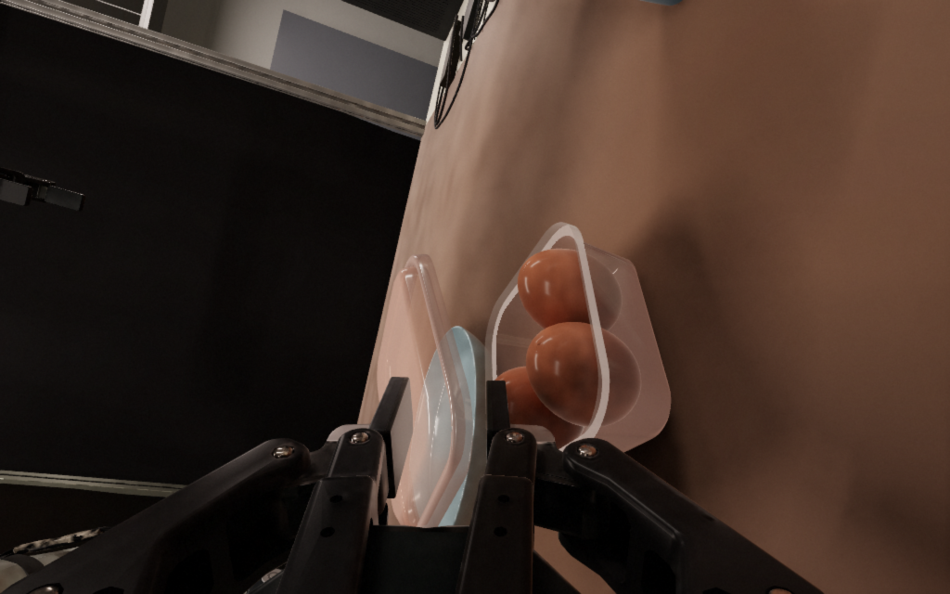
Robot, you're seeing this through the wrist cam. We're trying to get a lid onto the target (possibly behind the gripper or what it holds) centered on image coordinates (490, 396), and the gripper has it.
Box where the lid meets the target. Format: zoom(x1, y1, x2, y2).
zoom(230, 160, 640, 570)
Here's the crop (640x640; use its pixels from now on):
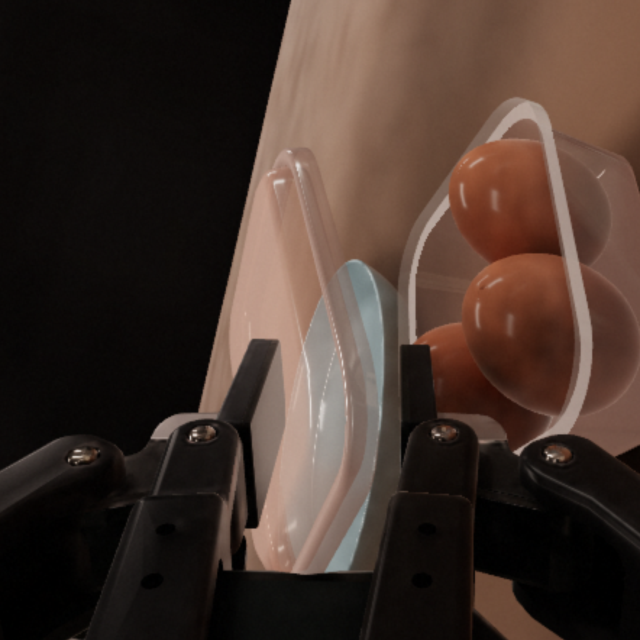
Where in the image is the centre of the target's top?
(405, 369)
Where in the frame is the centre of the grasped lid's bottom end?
(301, 363)
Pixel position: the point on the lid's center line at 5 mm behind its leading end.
(284, 364)
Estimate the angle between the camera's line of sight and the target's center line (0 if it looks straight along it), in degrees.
69°
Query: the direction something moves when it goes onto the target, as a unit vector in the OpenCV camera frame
[0.93, 0.21, 0.28]
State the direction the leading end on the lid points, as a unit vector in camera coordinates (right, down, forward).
[0.93, 0.02, 0.36]
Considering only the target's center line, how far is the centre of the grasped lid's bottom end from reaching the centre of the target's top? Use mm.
31 mm
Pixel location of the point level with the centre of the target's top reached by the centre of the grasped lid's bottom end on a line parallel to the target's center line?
(399, 379)
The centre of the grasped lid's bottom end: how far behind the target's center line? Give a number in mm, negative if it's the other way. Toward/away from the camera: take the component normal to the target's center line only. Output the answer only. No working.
+4
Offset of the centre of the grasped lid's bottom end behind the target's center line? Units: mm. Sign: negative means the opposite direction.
+4
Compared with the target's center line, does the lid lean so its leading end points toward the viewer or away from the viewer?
Away
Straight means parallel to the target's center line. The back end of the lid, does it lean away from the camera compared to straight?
No
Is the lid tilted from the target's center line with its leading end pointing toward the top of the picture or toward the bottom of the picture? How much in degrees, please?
Up, 12°
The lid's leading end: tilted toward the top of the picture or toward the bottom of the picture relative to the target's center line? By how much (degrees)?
Up, 12°
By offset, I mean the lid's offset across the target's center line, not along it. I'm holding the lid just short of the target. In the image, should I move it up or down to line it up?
up
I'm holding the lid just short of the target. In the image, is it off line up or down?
down
